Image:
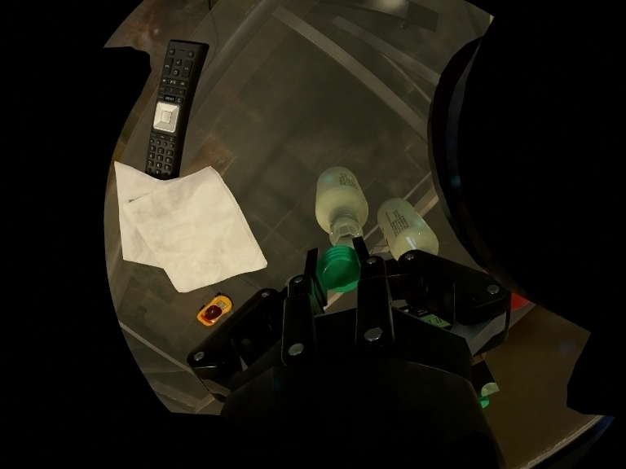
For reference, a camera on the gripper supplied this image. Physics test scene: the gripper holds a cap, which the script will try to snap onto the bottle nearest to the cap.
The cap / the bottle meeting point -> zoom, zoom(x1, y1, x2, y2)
zoom(290, 190, 390, 290)
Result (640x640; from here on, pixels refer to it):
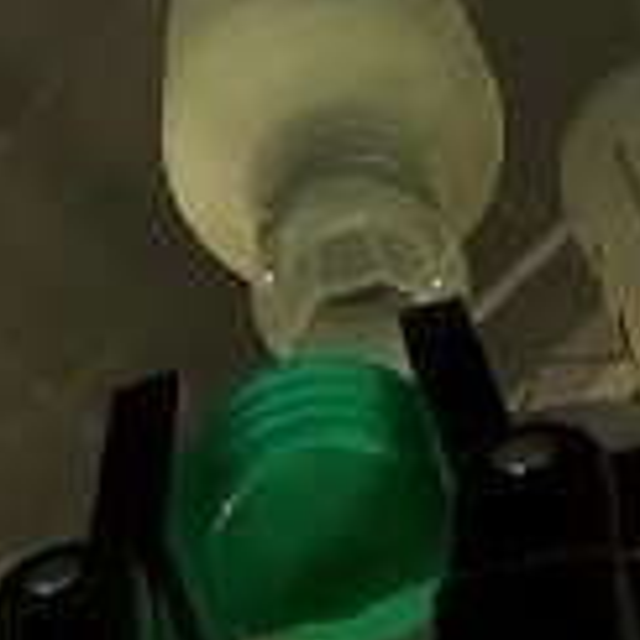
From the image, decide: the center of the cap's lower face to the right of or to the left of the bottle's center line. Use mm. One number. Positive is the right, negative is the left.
-6.5
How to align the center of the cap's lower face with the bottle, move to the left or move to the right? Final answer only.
right
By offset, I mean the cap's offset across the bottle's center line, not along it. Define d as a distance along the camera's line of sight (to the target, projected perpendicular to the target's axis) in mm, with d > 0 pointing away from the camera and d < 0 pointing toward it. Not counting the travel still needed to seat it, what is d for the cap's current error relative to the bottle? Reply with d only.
3.8
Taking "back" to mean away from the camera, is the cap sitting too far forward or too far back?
too far back
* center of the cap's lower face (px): (323, 461)
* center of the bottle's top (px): (371, 355)
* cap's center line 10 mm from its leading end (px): (329, 513)
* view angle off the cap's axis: 31 degrees
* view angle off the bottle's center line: 28 degrees
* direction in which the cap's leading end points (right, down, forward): [0.03, -0.43, 0.90]
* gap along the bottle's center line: 14.4 mm
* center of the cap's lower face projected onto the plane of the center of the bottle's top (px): (316, 394)
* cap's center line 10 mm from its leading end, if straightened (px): (328, 513)
